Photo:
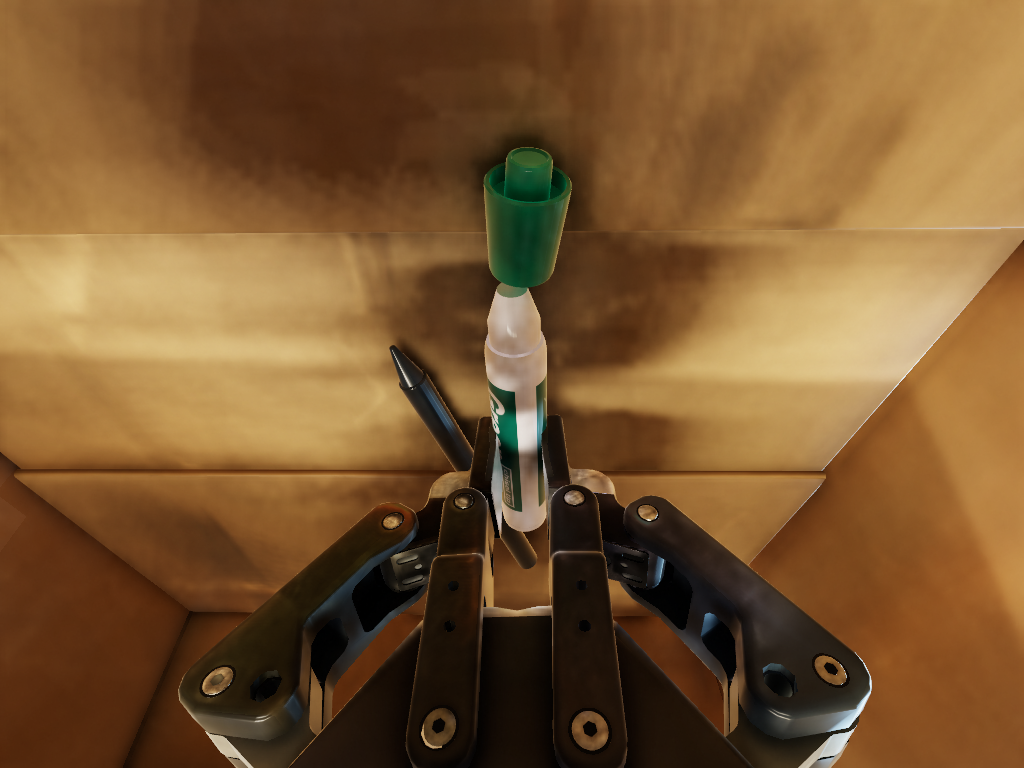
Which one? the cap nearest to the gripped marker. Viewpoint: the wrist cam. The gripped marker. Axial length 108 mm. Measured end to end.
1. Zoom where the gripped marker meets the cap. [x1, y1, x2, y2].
[380, 200, 610, 430]
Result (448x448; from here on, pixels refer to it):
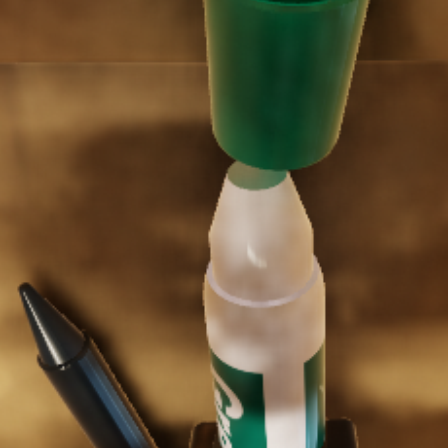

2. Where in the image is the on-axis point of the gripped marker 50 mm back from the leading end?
[271, 424]

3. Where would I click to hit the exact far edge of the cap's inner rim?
[277, 97]

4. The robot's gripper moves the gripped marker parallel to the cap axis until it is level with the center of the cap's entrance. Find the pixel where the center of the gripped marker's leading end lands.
[259, 138]

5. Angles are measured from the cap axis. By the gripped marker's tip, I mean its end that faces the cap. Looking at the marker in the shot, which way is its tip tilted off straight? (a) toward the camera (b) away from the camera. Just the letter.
b

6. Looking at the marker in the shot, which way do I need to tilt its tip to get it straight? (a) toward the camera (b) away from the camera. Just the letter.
a

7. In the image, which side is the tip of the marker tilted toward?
Left

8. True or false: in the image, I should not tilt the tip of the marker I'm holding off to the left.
True

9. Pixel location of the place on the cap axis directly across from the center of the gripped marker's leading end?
[272, 165]

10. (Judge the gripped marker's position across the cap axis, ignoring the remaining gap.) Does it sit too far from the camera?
No.

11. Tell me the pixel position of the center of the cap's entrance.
[275, 131]

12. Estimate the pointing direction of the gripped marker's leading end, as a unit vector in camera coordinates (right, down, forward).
[-0.05, -0.71, -0.70]

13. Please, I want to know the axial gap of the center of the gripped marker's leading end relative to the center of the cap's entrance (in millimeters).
5.5 mm
